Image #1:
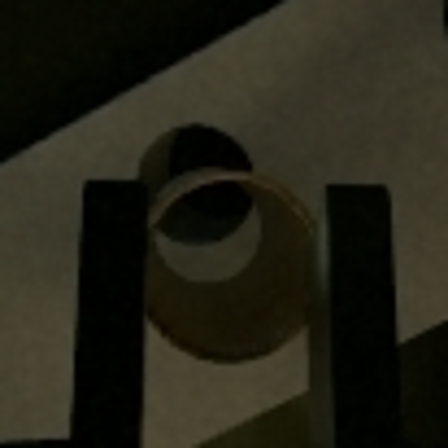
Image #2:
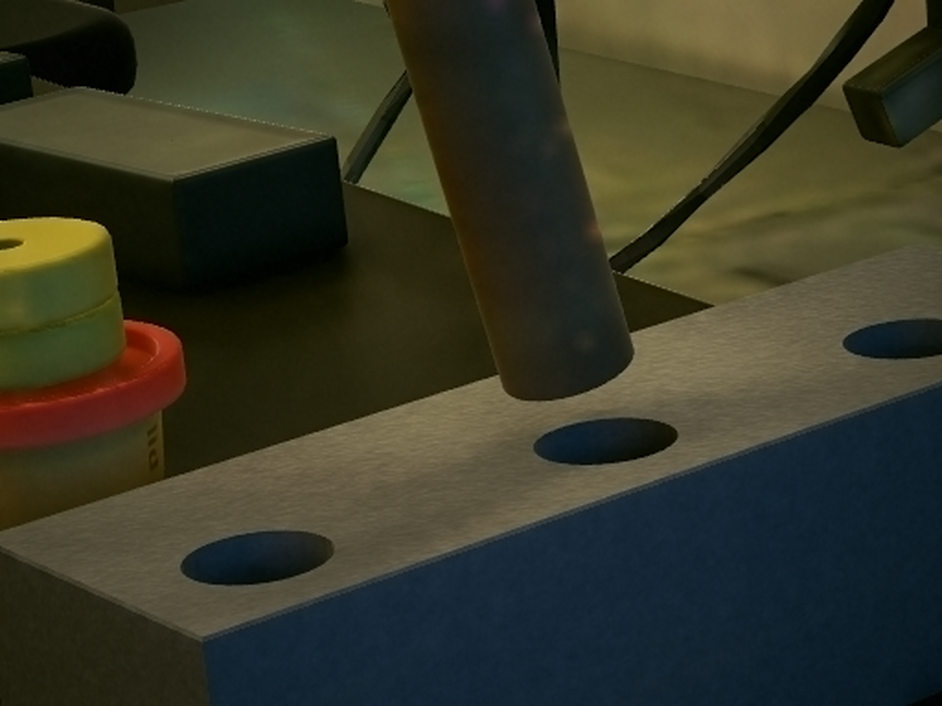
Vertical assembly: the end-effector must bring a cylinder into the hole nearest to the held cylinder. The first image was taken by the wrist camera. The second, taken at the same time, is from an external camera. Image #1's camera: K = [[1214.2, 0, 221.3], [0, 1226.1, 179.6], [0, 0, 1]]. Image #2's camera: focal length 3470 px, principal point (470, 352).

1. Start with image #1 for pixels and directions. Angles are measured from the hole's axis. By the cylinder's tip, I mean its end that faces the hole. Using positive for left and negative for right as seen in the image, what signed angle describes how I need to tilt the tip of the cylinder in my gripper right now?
-10°
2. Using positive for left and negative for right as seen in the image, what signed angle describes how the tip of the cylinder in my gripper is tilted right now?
10°
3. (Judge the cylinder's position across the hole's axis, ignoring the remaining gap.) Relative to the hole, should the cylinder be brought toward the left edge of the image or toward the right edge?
It should be brought toward the left edge.
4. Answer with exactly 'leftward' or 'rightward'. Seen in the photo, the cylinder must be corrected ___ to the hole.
leftward
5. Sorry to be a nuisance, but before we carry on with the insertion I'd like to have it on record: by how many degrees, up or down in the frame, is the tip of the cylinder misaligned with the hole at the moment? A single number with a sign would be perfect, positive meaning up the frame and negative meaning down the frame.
-6°
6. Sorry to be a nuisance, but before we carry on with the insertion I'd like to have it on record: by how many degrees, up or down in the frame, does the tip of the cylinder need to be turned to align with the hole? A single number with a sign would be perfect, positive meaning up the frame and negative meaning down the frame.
+6°
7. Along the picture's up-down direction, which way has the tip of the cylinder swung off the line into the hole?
Downward
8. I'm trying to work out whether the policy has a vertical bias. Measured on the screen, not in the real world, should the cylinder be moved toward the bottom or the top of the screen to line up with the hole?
Top
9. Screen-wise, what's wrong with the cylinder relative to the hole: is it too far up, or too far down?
It's too far down on the screen.
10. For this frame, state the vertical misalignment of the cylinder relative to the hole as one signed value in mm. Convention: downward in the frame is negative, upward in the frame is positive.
-7 mm
